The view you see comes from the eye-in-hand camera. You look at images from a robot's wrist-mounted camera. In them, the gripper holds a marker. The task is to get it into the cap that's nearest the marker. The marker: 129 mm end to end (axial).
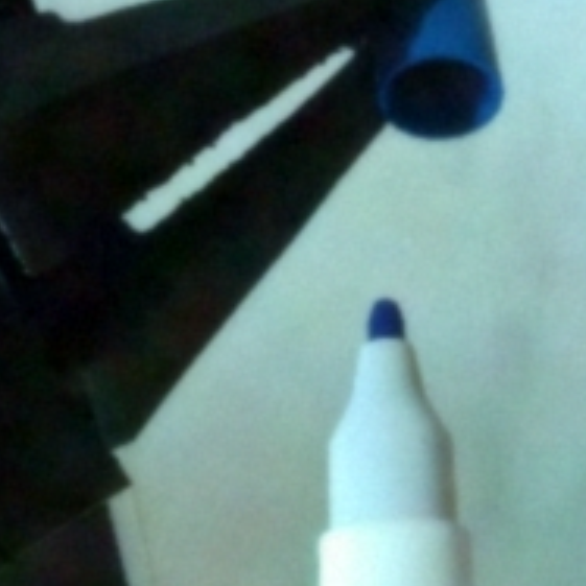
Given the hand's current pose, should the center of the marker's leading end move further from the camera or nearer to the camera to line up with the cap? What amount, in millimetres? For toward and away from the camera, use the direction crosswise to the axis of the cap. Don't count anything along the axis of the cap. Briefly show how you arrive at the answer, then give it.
Leading end at (385, 298), cap at (440, 98)
Gap along the axis ≈ 28.3 mm
Pushed straight in, it lands at (376, 124)
Its miss has a component of 22.3 px further from the camera
Scale that way ≈ 5.65 px/mm
Offset = 22.3 / 5.65 = 3.9 mm
Final answer: nearer, 3.9 mm
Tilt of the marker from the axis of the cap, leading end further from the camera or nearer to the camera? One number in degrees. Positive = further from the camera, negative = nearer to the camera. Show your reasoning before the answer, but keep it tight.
If it were straight, the marker would be seen about 54° from end-on
It's seen about 61° from end-on
Its tail end leans 61 - 54 = 7° further from the camera, so its leading end points nearer to the camera
Final answer: -7
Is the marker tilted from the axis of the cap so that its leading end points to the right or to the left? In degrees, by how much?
0 degrees
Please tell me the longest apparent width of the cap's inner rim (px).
112 px
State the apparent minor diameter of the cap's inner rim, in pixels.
78 px
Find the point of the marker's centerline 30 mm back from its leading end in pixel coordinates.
(395, 561)
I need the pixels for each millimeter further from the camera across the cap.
5.8
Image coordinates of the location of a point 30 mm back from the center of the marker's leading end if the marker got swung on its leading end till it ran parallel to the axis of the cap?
(395, 549)
